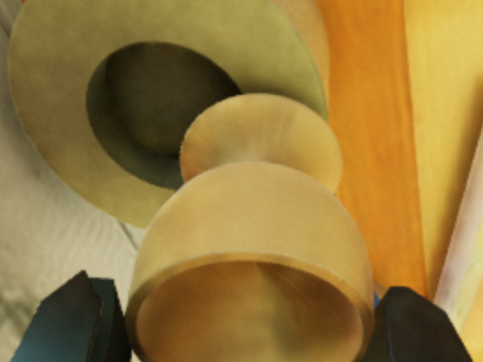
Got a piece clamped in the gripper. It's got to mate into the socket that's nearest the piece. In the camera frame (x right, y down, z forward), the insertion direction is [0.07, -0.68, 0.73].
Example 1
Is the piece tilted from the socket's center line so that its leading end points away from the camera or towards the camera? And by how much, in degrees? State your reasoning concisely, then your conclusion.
If it were straight, the piece would be seen about 35° from end-on
It's seen about 34° from end-on
Its rear end leans 35 - 34 = 1° towards the camera, so its leading end points away from the camera
So: away, 1°
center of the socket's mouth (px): (170, 124)
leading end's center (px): (261, 164)
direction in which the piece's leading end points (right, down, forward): [0.00, -0.68, 0.73]
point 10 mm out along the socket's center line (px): (160, 145)
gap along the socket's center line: 2.9 mm
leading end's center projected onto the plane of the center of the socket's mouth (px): (262, 158)
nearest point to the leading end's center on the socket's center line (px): (167, 130)
